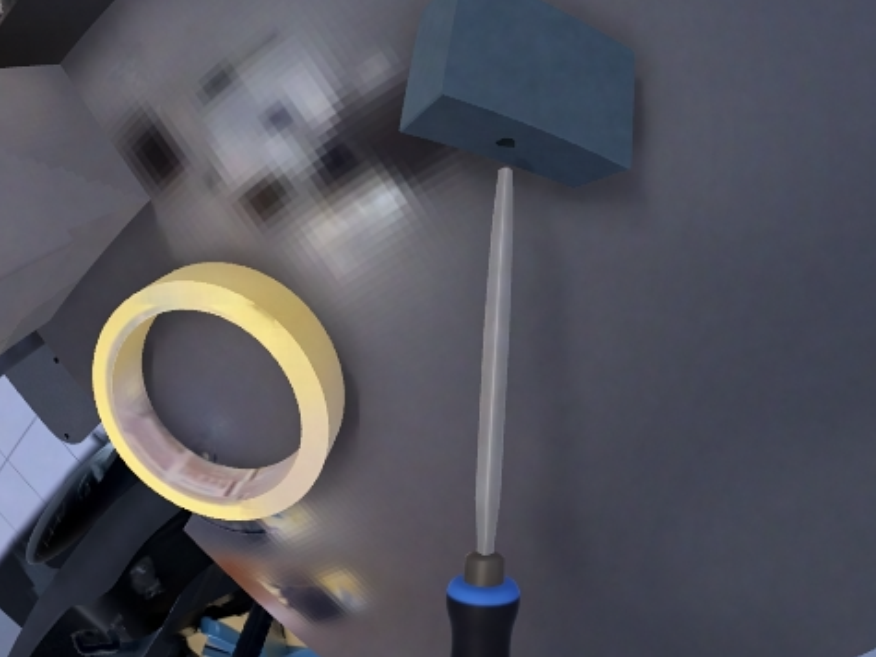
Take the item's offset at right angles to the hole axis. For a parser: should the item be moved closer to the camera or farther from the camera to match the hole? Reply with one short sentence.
It should be moved closer to the camera.
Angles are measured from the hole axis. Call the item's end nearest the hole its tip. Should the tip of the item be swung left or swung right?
It should be swung right.
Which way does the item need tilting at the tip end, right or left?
Right
